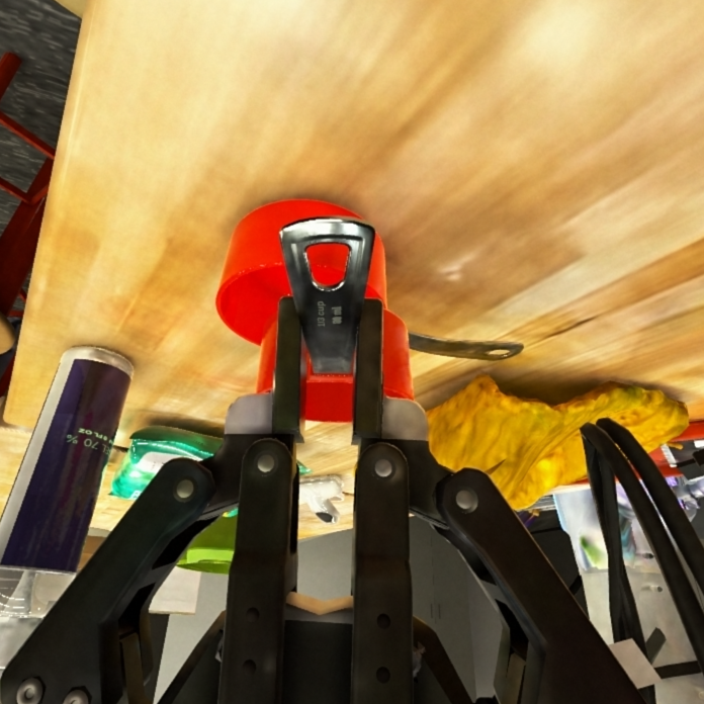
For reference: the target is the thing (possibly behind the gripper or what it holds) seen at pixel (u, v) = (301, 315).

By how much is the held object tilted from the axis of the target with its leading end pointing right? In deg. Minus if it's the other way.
-2
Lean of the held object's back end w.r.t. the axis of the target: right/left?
right
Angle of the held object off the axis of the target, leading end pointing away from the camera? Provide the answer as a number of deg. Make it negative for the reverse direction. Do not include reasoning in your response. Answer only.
-7
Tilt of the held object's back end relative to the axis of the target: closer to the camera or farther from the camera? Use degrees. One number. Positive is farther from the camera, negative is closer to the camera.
7
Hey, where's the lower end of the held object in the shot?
(335, 329)
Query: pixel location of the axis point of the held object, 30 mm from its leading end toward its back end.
(333, 398)
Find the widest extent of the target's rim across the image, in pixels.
163 px
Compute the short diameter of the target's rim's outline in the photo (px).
86 px
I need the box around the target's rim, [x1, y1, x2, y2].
[220, 266, 381, 353]
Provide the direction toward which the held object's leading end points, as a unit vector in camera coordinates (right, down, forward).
[0.03, -0.91, 0.41]
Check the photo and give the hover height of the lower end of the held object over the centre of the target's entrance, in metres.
0.0057 m
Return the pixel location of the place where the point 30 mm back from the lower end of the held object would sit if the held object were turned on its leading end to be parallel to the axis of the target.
(331, 395)
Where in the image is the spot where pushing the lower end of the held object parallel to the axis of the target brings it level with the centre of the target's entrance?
(335, 318)
